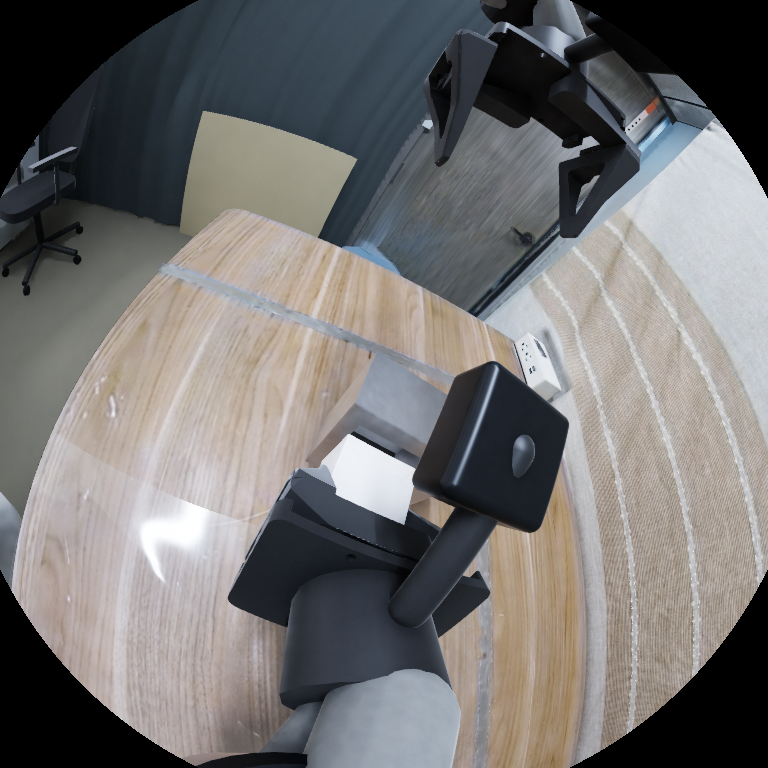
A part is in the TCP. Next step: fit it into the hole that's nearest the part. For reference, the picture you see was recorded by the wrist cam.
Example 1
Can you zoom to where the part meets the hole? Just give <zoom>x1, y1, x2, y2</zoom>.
<zoom>300, 370, 490, 560</zoom>
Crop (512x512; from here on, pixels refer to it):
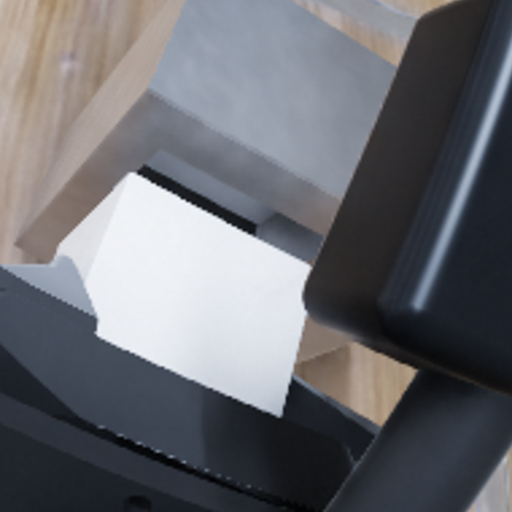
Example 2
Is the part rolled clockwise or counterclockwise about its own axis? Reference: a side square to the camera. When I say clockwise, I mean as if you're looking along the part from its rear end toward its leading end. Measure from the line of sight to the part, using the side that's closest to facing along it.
clockwise
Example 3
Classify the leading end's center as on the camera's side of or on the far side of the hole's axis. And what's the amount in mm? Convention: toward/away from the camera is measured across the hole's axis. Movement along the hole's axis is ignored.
camera's side, 8 mm
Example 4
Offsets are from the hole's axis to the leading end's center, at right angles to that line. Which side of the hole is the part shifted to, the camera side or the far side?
The camera side, 8 mm.
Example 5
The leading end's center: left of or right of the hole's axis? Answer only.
left
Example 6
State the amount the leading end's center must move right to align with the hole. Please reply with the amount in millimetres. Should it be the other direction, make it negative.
4
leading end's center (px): [179, 256]
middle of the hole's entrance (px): [203, 234]
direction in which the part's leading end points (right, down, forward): [0.26, -0.69, 0.68]
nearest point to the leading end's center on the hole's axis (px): [190, 274]
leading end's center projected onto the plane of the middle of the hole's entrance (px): [193, 215]
